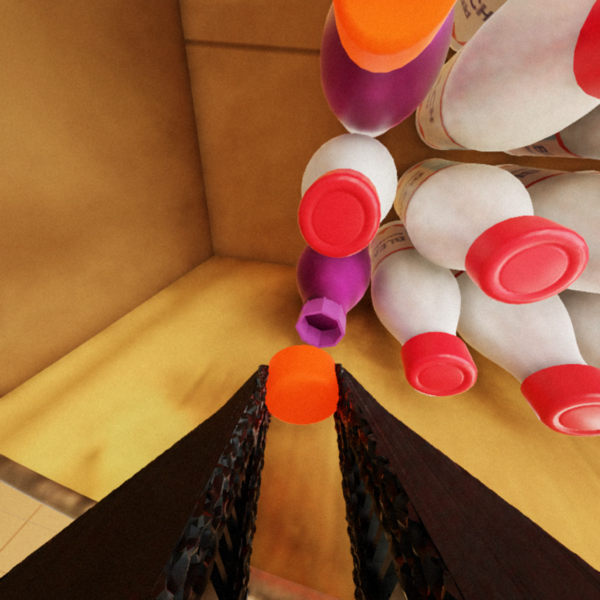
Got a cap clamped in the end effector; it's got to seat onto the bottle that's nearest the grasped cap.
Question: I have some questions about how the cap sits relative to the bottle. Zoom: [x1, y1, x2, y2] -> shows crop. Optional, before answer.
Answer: [210, 290, 370, 450]
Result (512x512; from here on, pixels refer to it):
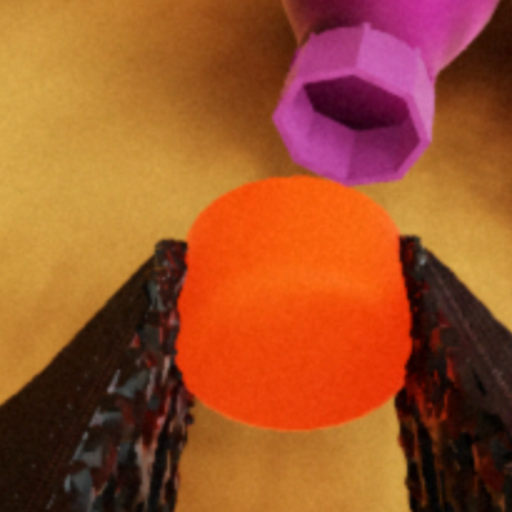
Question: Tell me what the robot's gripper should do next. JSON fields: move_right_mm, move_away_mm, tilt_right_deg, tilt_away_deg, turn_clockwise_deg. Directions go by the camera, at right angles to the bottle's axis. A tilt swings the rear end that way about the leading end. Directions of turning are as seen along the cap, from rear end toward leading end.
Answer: {"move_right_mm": 3.3, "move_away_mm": -5.5, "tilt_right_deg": -12, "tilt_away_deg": 7, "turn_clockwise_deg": 0}
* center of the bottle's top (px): (349, 130)
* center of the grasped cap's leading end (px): (293, 262)
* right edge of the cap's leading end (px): (402, 275)
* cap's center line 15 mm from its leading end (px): (294, 360)
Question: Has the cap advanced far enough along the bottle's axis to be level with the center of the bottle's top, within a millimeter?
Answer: no
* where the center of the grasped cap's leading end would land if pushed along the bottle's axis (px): (323, 149)
